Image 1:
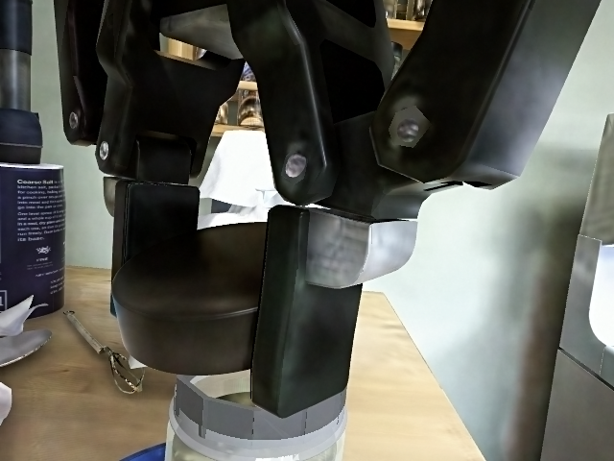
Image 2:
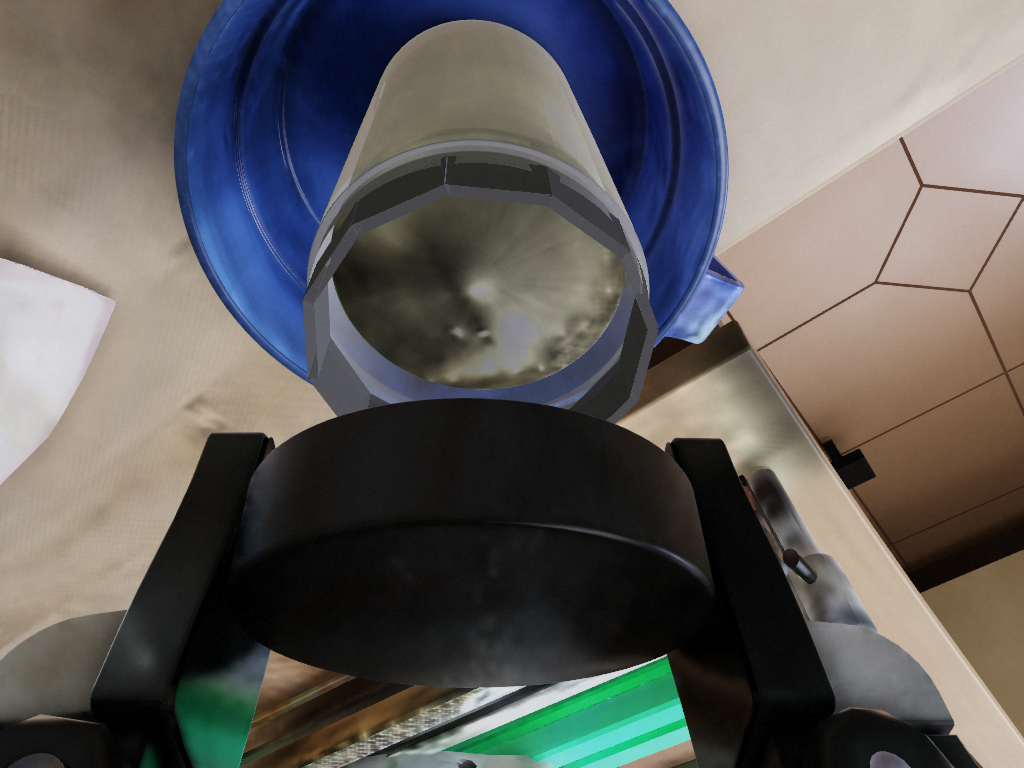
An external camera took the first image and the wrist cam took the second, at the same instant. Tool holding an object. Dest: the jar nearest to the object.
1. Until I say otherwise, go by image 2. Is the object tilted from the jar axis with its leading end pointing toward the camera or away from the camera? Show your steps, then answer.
If it were straight, the object would be seen about 48° from end-on
It's seen about 63° from end-on
Its back end leans 63 - 48 = 15° away from the camera, so its leading end points toward the camera
Final answer: Toward
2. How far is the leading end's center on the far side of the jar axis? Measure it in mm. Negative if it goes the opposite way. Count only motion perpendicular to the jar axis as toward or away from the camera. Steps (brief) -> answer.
Image 2: leading end at (475,519), jar at (480,353)
Image 1: leading end at (233,306), jar at (263,362)
Let g be the gap along the axis, d the offset away from image 2's camera, and s the offset to the right in image 2
s ≈ -0.5 mm
In image 2 it looks 20.0 mm out along the axis: 0.57 g + 0.82 d = 20.0
In image 1 it looks 12.5 mm out along the axis: 0.9 g - 0.32 d - 0.3 s = 12.5
Solving: g = 18.0 mm, d = 11.9 mm
Final answer: 11.9
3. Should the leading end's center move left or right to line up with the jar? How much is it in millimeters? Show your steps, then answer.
Leading end at (475,519), jar at (480,353)
Gap along the axis ≈ 17.9 mm
Pushed straight on, it lands at (476,423)
Its miss has a component of 3.9 px left
Scale that way ≈ 7.38 px/mm
Offset = 3.9 / 7.38 = 0.5 mm
Final answer: Right, 0.5 mm
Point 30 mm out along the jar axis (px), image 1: (272,254)
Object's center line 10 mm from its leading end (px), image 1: (227,269)
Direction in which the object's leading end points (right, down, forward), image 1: [0.07, 0.94, 0.34]
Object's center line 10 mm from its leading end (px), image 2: (475,600)
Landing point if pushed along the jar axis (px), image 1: (228,375)
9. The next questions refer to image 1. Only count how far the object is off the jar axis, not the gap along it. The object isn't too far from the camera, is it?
No, it isn't.
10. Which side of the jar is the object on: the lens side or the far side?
the lens side
